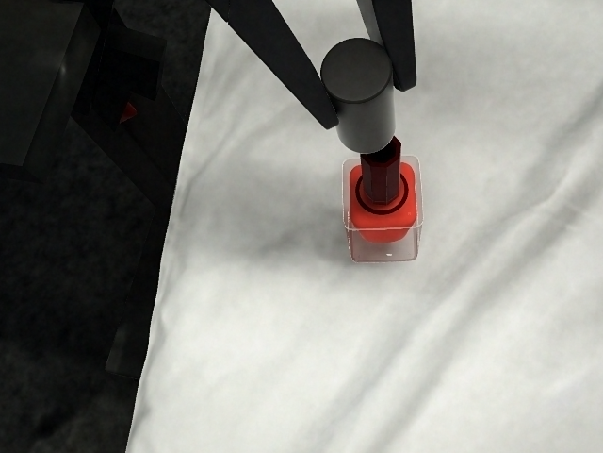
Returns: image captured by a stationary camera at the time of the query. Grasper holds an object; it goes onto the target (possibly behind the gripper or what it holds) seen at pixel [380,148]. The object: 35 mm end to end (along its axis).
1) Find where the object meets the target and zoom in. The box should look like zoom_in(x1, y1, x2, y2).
zoom_in(230, 0, 460, 230)
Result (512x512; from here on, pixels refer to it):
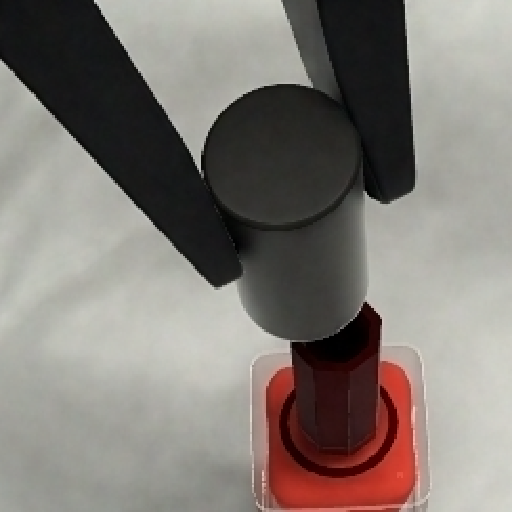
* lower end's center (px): [303, 280]
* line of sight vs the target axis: 26 degrees

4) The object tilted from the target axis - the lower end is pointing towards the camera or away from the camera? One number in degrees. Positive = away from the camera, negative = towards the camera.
6
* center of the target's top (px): [335, 331]
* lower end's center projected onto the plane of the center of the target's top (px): [306, 323]

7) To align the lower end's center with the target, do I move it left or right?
right

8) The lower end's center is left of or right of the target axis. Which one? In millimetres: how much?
left, 3.9 mm

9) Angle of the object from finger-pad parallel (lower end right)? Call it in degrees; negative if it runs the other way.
-2
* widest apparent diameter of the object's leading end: 133 px
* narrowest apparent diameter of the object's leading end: 122 px
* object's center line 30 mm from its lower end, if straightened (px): [293, 147]
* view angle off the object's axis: 23 degrees
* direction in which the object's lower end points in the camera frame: [0.17, 0.23, 0.96]
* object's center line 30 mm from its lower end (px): [283, 174]
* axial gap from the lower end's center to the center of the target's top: 12.2 mm

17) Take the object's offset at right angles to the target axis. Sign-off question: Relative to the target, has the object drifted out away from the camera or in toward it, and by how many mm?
Out away from the camera, 1.5 mm

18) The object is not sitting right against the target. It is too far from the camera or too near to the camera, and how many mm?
Too far from the camera, by 1.5 mm.
